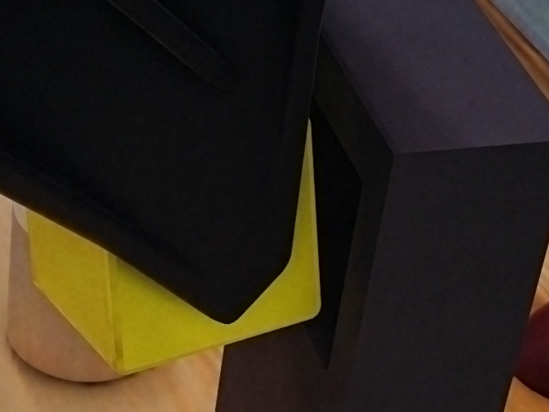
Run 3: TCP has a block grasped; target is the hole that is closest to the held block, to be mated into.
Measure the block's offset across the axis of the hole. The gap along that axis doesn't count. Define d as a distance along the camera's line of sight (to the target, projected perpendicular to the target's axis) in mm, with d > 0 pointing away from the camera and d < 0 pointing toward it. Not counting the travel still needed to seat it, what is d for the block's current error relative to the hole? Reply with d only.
1.8
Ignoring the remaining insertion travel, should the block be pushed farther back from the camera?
No.
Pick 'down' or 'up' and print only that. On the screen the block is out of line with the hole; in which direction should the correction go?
down
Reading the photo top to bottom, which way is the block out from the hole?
Toward the top
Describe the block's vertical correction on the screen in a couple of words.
Move it down
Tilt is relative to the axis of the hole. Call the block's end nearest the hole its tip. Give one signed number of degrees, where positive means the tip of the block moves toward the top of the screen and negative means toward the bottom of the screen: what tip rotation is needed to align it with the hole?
-8
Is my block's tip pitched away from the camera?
Yes.
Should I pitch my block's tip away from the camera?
No.
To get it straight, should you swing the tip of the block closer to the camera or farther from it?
closer
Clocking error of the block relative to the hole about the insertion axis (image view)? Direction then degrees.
CCW 13 deg
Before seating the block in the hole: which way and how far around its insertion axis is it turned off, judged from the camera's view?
counterclockwise 13°
